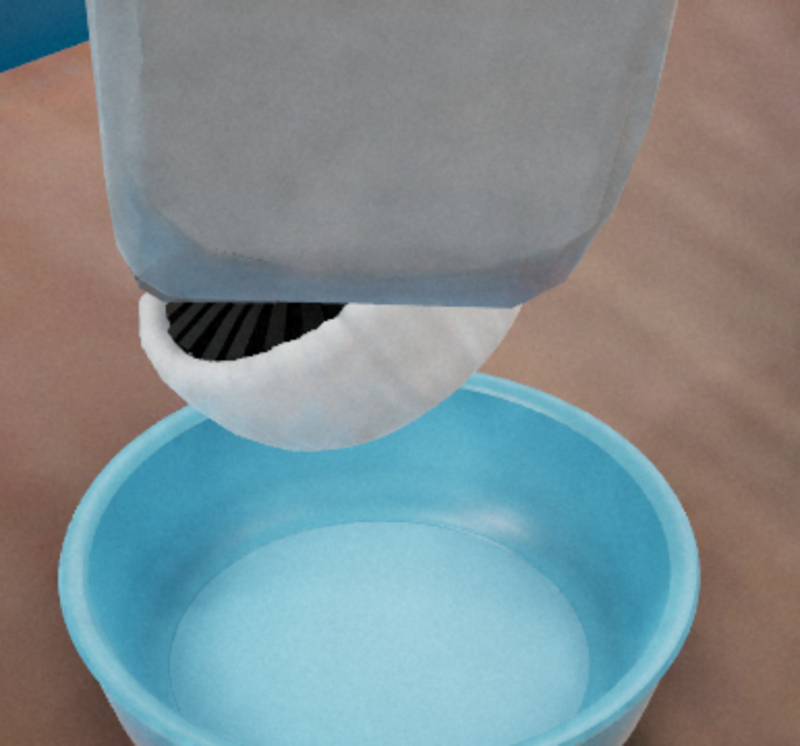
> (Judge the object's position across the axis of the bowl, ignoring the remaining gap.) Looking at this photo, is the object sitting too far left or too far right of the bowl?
It's sitting too far right.

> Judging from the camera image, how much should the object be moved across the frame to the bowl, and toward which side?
3.0 mm toward the left

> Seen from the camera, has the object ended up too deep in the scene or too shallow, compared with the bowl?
Too deep

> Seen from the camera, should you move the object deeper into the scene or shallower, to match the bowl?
Shallower

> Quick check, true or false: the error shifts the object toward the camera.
False

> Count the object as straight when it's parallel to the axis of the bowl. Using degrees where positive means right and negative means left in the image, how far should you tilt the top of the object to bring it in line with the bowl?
34°

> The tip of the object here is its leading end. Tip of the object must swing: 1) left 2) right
1
